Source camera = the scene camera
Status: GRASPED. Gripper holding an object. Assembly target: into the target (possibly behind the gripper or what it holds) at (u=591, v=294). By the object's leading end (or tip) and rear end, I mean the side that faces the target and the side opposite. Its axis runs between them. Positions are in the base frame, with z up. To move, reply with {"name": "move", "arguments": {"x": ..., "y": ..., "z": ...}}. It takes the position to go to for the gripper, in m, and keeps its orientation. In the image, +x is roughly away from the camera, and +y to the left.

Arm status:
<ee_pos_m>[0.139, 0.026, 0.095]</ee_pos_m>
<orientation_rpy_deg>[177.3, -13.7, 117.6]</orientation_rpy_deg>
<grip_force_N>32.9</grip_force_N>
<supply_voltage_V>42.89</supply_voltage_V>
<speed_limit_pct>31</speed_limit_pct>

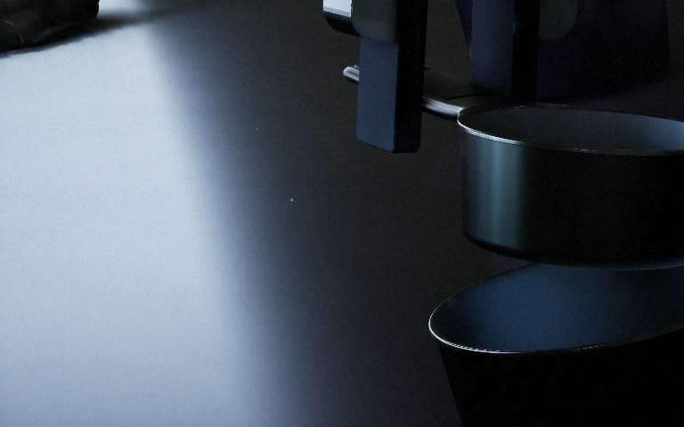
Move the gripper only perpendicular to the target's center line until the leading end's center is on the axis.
{"name": "move", "arguments": {"x": 0.139, "y": 0.026, "z": 0.095}}
